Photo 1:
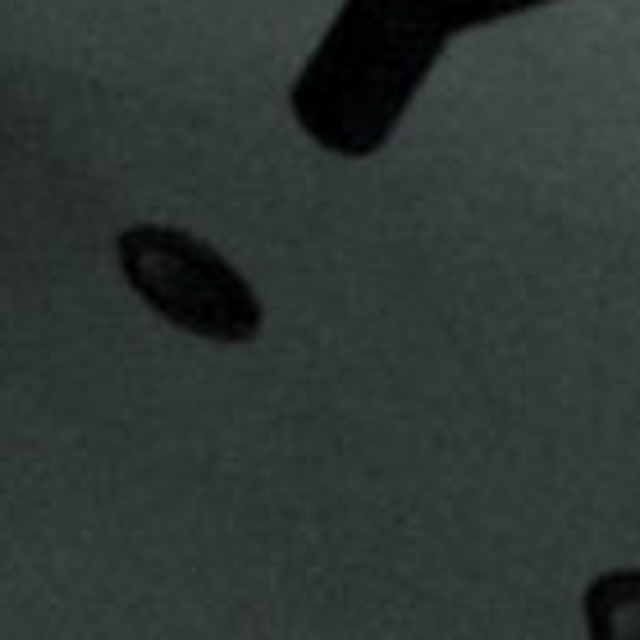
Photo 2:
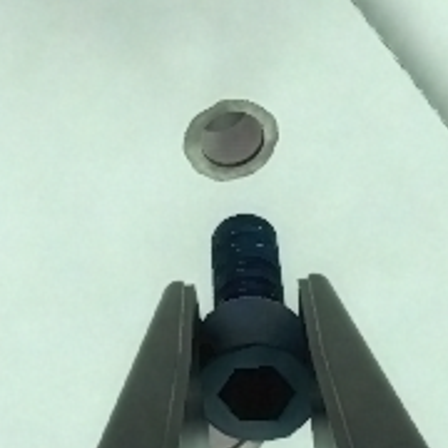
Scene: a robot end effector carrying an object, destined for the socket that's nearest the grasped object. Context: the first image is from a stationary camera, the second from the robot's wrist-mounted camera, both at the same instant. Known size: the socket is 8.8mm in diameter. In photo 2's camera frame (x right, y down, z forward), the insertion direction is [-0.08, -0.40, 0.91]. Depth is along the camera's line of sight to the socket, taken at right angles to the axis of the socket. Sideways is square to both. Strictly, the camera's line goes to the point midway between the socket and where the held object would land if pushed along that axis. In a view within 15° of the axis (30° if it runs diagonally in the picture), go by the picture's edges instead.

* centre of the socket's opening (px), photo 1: (188, 281)
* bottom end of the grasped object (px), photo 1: (335, 119)
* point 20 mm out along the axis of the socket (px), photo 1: (321, 91)
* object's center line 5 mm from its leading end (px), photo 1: (363, 74)
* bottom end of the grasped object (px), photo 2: (244, 239)
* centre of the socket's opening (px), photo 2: (232, 139)
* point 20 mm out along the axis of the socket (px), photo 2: (267, 222)
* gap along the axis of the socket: 20 mm
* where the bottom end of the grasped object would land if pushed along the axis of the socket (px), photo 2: (211, 154)
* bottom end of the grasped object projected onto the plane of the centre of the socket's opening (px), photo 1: (201, 311)

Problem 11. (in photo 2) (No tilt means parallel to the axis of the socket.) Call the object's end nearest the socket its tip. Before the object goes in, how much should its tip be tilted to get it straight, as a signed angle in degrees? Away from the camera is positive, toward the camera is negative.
-6°

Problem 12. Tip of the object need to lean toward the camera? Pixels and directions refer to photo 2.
Yes

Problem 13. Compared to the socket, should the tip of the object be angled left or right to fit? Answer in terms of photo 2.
Left.

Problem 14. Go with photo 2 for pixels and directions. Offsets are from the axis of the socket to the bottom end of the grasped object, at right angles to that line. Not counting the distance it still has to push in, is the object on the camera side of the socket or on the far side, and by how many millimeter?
On the far side, 1 mm.

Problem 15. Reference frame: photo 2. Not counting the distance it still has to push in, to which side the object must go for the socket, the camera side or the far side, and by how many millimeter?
To the camera side, 1 mm.
